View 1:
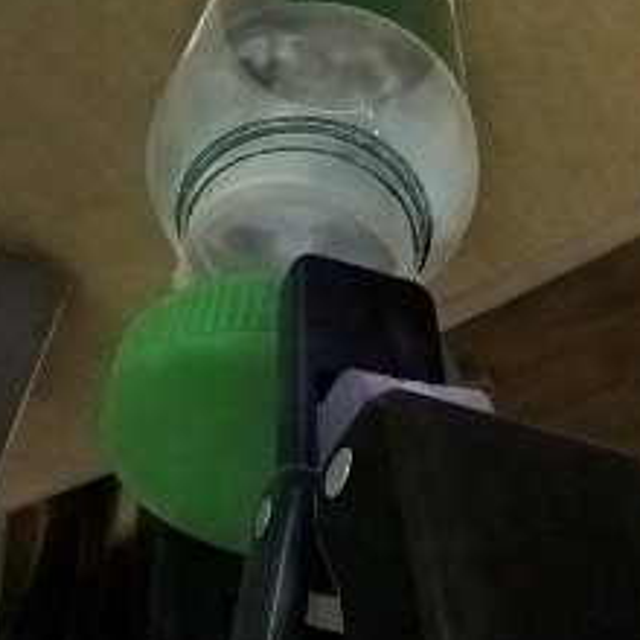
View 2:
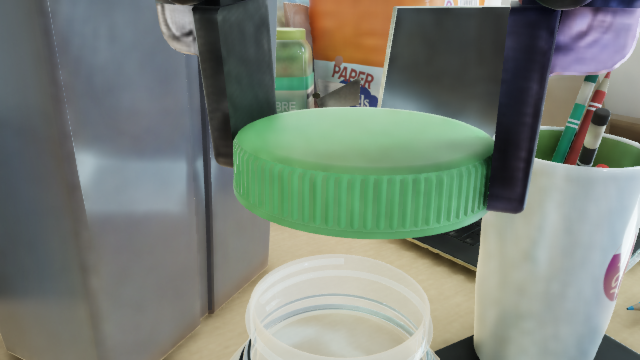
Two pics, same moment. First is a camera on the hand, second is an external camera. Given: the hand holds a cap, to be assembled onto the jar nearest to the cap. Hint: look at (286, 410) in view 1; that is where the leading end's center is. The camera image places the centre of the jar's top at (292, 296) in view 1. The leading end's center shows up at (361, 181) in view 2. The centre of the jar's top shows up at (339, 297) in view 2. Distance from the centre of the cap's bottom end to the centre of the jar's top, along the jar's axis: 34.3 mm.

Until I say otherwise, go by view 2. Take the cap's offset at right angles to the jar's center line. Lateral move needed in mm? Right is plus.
-4.5 mm

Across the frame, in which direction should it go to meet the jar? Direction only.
left

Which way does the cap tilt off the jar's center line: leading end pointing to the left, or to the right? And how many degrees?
0°

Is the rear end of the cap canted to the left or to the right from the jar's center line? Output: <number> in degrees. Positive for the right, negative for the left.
0

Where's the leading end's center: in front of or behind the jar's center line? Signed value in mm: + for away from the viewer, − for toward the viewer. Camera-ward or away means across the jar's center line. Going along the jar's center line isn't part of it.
-2.4

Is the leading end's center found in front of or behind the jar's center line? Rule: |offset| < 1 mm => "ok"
in front

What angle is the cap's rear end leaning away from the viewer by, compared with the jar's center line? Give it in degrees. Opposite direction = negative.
1

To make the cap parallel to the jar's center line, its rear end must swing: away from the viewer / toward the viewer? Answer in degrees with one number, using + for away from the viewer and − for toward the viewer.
-1
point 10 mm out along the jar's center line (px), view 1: (287, 330)
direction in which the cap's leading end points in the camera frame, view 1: [0.18, -0.58, 0.80]
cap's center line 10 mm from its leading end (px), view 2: (363, 140)
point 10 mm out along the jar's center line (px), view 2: (340, 265)
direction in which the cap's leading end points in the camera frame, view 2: [-0.01, 0.94, 0.34]
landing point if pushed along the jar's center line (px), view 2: (356, 304)
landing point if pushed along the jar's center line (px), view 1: (305, 279)
